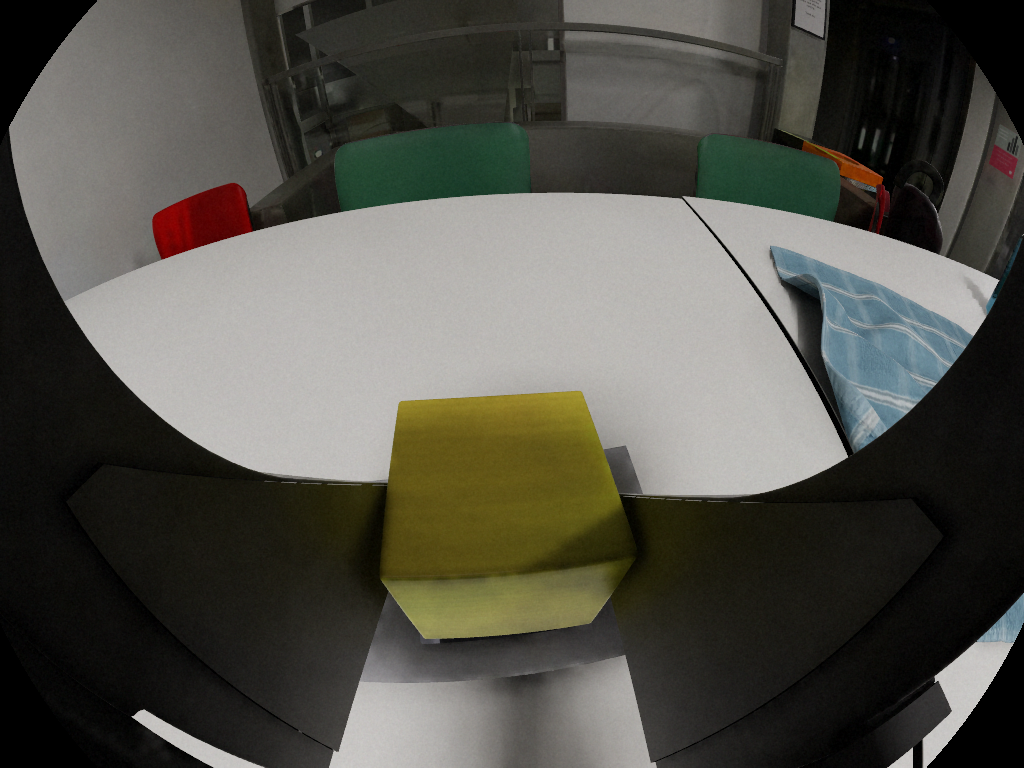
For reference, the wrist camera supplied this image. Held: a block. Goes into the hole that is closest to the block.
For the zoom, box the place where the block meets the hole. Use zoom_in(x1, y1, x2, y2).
zoom_in(350, 388, 730, 768)
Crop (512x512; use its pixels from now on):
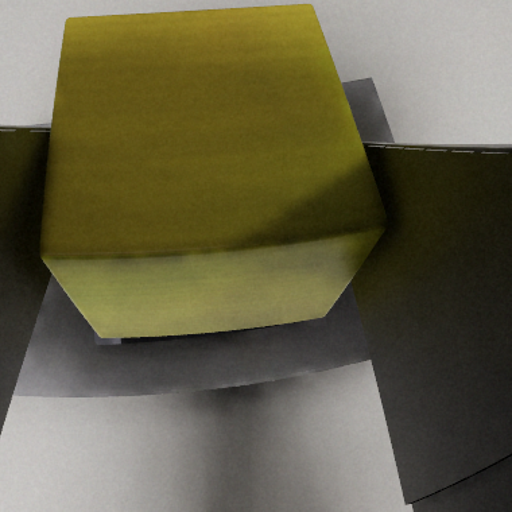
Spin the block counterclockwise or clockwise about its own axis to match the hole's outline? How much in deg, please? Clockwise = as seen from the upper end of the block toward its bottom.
Counterclockwise, 1 deg
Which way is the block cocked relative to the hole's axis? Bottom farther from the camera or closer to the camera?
Closer
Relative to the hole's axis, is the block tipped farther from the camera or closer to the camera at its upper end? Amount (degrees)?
Farther, 6 deg
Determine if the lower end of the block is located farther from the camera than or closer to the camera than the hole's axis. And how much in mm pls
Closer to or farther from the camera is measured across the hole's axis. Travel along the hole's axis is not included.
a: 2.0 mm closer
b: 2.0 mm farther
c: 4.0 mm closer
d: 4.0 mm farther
c
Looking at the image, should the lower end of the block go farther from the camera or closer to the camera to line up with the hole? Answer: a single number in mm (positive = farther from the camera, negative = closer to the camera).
4.0
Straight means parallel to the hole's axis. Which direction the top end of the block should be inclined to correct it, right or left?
It should be inclined to the left.
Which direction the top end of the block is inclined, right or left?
It is inclined to the right.
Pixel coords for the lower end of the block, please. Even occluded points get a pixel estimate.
[202, 234]
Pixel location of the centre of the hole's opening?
[194, 231]
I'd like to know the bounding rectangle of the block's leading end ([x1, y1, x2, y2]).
[98, 141, 326, 338]
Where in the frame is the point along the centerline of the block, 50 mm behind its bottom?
[201, 108]
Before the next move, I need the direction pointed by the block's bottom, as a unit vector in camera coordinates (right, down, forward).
[-0.02, 0.77, 0.64]
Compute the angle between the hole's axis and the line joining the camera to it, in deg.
18 deg
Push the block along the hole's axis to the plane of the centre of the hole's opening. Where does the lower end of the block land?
[205, 243]
